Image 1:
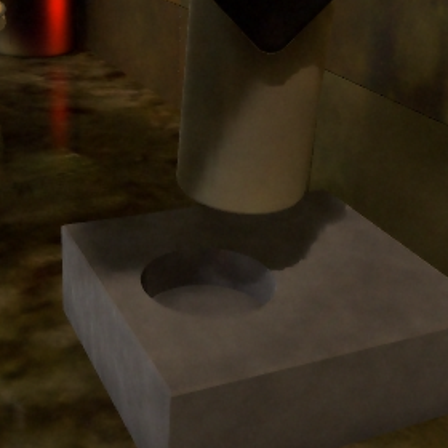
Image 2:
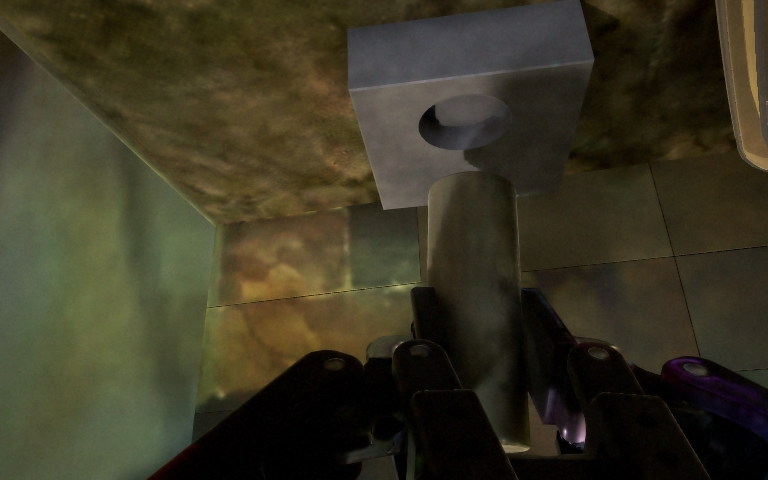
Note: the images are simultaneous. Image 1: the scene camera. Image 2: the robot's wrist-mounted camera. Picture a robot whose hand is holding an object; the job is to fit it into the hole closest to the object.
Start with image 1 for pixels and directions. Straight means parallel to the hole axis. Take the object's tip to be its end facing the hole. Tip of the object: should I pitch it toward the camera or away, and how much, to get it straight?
Toward, 4°
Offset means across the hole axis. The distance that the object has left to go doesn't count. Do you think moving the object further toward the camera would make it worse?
No
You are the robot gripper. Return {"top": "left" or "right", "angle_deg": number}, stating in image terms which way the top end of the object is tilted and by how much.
{"top": "right", "angle_deg": 2}
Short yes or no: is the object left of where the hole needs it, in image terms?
No
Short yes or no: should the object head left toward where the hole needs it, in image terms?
Yes
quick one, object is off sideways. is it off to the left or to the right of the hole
to the right
